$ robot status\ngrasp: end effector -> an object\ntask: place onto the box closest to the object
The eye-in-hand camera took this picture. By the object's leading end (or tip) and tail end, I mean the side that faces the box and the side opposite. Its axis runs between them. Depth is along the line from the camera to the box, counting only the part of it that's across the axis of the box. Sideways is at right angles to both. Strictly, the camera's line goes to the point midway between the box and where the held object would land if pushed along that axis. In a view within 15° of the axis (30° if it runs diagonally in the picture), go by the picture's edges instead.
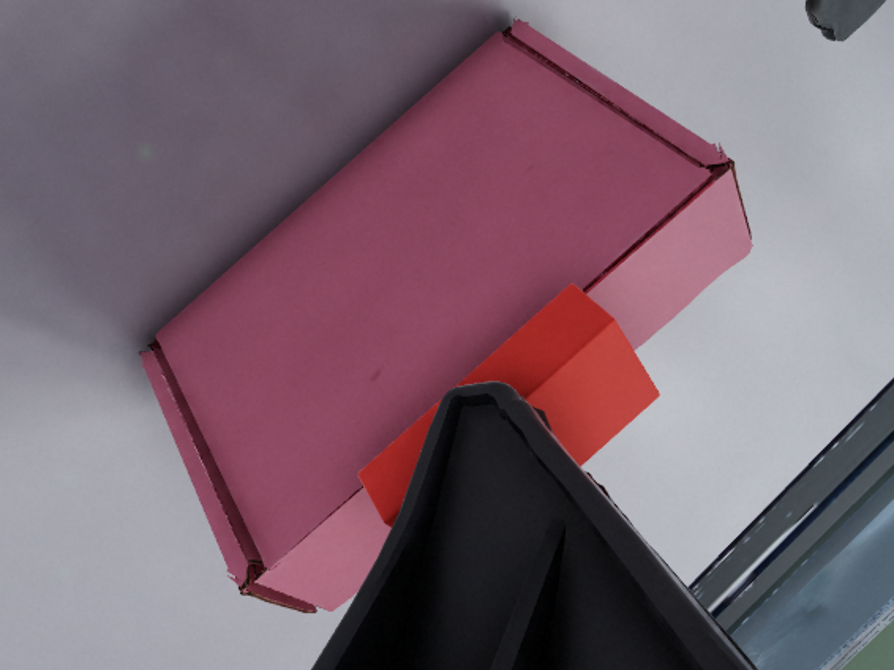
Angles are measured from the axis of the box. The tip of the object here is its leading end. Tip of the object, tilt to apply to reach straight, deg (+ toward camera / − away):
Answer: 3°
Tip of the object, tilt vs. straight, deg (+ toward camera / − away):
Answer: -3°
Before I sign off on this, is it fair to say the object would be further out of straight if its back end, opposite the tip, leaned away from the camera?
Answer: No
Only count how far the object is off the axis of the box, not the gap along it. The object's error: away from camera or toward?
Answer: Toward the camera.
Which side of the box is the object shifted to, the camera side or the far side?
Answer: The camera side, 12 mm.
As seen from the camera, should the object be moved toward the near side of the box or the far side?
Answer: far
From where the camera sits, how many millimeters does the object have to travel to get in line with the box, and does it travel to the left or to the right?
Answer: 4 mm, to the right
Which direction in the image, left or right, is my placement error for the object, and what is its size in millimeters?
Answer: Left, 4 mm
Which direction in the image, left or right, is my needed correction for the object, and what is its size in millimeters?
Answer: Right, 4 mm
